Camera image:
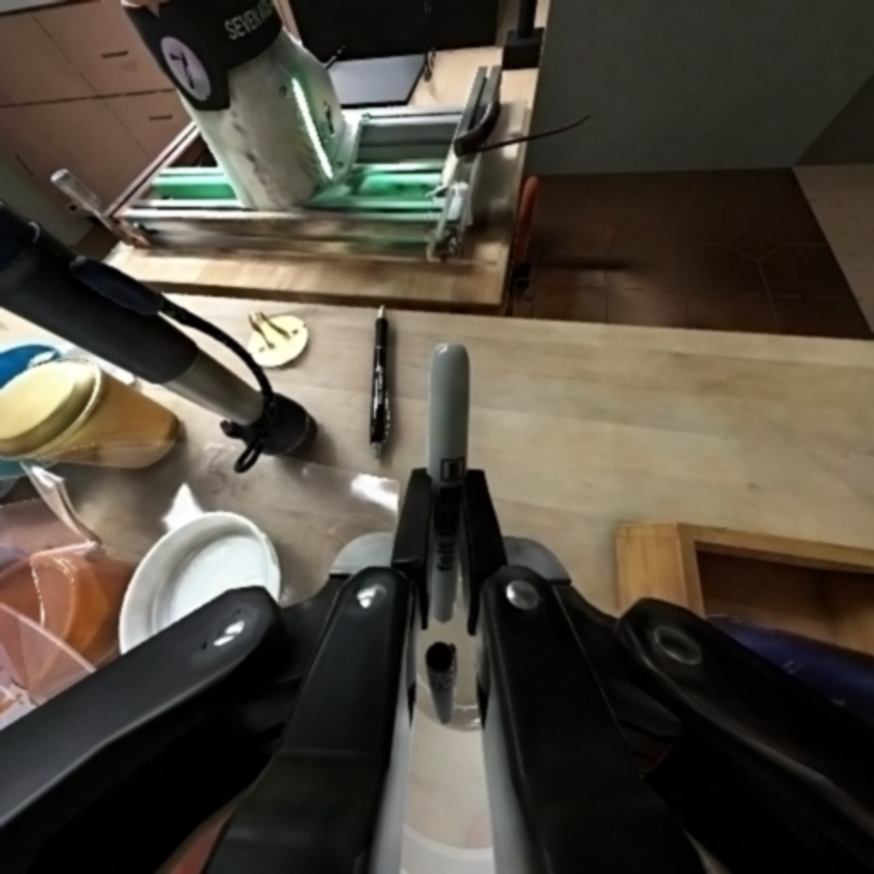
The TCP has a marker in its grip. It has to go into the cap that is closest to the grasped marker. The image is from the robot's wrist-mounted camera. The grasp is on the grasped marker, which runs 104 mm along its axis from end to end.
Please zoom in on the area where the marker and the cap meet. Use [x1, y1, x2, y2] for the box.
[330, 520, 510, 700]
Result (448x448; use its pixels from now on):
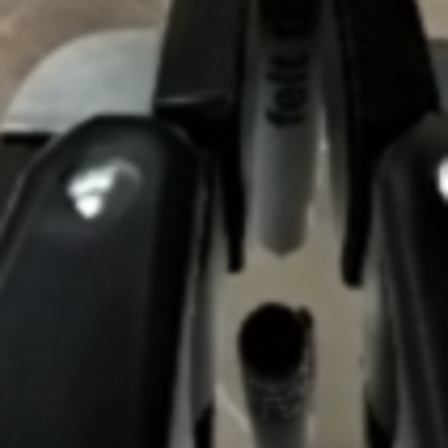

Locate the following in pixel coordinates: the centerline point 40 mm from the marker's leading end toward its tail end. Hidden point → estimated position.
(285, 59)

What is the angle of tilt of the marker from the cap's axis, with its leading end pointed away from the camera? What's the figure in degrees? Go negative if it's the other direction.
0

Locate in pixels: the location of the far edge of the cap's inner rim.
(268, 305)

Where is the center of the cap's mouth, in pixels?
(271, 339)

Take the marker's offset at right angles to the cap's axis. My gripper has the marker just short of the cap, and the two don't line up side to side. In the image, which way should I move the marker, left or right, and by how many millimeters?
Left, 2.8 mm

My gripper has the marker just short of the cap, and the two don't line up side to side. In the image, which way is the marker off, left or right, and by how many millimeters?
Right, 2.8 mm

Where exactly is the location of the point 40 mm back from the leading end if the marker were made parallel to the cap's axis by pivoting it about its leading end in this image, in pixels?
(263, 62)

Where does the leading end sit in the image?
(280, 254)

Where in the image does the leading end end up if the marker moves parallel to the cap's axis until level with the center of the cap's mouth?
(289, 352)

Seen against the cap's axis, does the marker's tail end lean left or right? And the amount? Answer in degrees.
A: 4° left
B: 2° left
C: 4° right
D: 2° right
C

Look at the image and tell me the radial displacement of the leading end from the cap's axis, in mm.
3.7 mm
